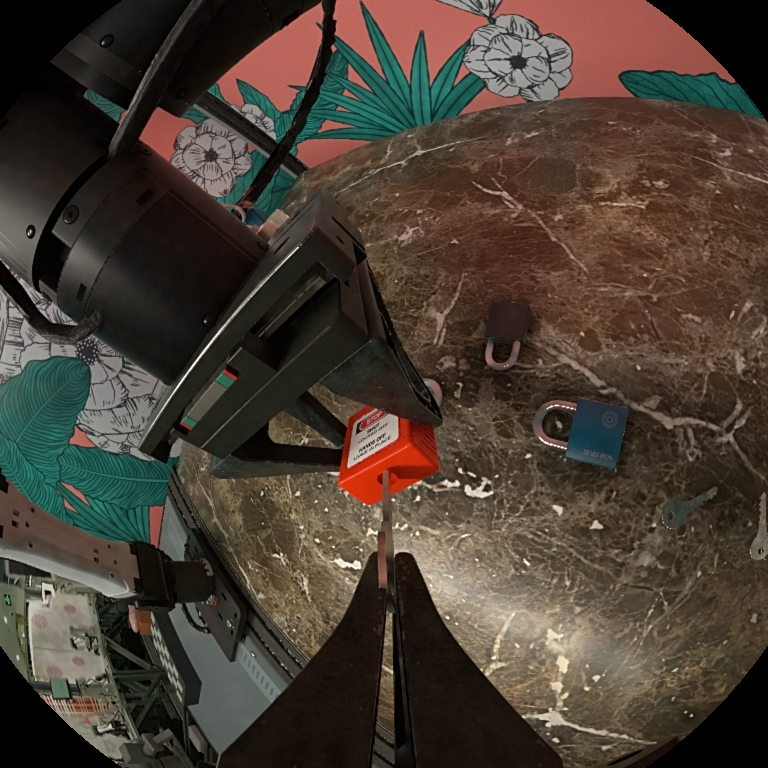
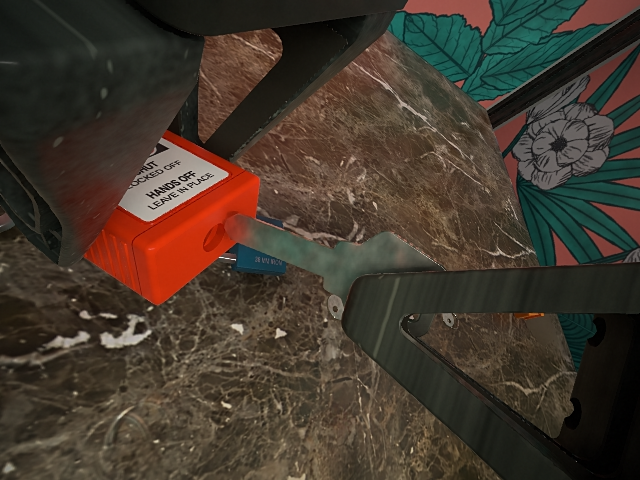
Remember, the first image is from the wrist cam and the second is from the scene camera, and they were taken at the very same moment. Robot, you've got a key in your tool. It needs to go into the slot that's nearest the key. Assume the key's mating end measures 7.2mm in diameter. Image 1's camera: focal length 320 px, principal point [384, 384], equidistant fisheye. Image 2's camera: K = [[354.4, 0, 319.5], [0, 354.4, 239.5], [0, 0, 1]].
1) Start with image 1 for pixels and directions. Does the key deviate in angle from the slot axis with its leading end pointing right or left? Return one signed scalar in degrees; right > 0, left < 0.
-1
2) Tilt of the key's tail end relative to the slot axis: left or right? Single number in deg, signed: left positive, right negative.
-1
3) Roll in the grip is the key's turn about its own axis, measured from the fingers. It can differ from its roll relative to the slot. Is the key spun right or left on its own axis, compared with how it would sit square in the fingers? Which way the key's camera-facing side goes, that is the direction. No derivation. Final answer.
Left
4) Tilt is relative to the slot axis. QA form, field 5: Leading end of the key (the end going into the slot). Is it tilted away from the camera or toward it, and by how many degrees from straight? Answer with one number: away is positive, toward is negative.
7°
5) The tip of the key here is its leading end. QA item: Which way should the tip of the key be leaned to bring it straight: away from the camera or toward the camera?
The tip should be leaned 7° toward the camera.
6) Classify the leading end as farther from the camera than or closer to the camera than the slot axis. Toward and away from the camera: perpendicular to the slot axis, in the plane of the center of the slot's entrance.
Closer
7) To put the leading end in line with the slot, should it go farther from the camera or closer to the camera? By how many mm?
Farther, 5 mm
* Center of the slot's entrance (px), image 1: [387, 479]
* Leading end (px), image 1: [386, 473]
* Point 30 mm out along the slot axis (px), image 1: [386, 544]
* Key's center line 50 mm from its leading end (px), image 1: [388, 587]
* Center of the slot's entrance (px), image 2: [214, 237]
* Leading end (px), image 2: [226, 222]
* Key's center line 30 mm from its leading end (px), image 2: [333, 264]
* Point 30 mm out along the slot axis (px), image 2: [312, 295]
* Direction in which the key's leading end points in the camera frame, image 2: [-0.91, -0.34, 0.21]
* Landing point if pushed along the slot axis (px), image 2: [222, 220]
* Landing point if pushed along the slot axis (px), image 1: [387, 470]
